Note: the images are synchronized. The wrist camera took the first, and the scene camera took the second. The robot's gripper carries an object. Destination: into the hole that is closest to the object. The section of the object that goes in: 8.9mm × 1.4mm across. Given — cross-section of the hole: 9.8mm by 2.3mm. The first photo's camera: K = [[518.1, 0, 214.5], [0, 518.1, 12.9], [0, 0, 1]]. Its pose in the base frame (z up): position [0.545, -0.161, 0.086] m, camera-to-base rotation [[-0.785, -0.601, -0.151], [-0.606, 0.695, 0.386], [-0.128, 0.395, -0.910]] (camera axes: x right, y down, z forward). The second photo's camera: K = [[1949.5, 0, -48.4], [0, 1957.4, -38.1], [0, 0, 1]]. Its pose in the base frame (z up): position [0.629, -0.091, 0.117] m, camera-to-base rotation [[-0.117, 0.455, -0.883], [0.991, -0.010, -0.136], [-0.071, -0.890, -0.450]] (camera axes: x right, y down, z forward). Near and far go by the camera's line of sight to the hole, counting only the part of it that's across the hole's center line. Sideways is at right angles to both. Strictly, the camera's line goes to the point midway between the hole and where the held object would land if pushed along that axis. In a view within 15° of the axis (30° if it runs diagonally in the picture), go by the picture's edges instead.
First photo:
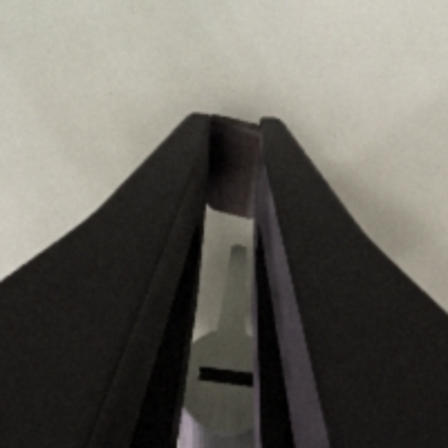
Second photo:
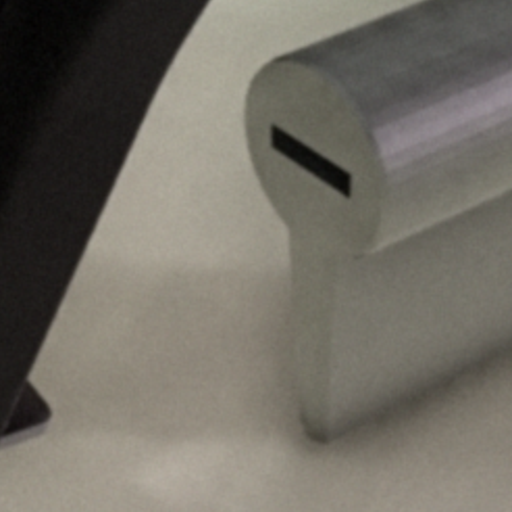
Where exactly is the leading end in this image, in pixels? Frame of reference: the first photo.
(231, 211)
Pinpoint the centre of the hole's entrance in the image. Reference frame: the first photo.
(226, 376)
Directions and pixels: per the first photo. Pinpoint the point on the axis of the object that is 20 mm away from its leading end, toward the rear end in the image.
(233, 122)
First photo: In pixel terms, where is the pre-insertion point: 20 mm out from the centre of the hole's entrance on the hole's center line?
(228, 295)
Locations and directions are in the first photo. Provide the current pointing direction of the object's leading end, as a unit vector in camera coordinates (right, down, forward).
[0.00, 0.86, 0.52]
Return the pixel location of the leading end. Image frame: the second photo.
(28, 386)
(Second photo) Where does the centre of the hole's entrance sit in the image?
(310, 160)
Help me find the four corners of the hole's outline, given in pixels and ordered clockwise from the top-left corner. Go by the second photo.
(271, 123), (350, 174), (350, 199), (271, 146)
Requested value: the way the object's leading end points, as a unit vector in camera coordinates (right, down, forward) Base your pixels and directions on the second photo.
[0.87, -0.16, 0.47]
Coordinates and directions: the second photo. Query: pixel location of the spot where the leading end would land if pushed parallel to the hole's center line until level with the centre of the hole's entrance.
(313, 257)
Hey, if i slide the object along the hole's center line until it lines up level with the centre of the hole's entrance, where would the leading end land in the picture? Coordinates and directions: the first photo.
(229, 325)
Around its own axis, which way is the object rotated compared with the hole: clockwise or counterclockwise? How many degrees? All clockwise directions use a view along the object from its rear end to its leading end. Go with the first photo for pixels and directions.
Clockwise, 12.6 degrees
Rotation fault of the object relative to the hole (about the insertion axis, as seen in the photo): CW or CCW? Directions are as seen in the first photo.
CW
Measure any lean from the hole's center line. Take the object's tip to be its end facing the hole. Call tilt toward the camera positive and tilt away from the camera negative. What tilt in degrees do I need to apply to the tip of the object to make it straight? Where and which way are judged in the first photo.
+7.7°
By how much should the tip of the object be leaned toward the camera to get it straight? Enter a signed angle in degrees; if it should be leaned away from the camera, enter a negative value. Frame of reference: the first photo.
7.7°
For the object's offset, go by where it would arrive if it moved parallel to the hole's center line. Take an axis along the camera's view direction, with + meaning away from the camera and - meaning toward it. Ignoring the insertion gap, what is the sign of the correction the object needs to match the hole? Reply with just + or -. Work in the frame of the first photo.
-
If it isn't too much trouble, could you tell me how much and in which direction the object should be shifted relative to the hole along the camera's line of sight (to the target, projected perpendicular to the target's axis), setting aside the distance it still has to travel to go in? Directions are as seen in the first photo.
9.3 mm toward the camera
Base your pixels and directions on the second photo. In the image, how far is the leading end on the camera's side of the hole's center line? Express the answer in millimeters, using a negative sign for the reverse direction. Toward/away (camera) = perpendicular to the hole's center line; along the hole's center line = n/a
-5.8
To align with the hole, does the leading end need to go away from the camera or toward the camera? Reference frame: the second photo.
Toward
